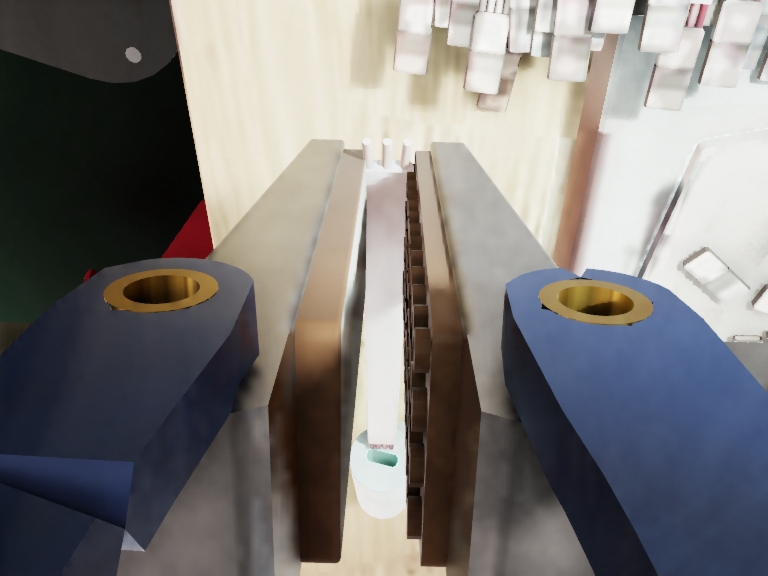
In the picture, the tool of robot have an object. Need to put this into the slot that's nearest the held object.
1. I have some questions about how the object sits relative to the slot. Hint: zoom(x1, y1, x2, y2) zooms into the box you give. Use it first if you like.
zoom(330, 380, 430, 480)
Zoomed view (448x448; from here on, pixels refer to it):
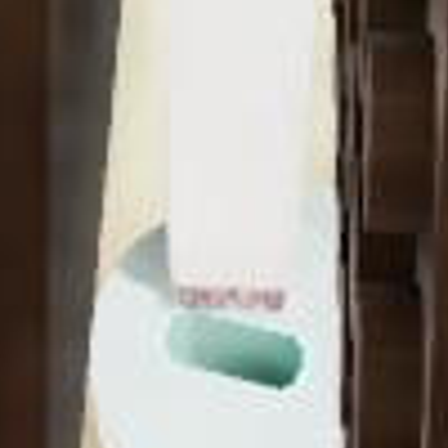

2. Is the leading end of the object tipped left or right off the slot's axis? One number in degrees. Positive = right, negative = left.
-1

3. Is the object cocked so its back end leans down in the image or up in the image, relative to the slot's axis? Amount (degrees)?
7° up

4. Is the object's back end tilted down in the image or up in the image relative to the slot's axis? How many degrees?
7° up

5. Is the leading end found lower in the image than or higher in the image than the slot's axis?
Higher

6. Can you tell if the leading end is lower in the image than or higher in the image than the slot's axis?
Higher

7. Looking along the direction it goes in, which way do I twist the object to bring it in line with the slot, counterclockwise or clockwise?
Twist it 13° clockwise.

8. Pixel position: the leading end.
(232, 300)

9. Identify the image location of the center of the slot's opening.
(234, 349)

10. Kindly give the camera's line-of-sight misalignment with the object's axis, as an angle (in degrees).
18

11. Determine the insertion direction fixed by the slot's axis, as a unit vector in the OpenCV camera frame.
[0.00, 0.39, 0.92]

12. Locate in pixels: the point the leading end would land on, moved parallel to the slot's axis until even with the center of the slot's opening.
(232, 310)
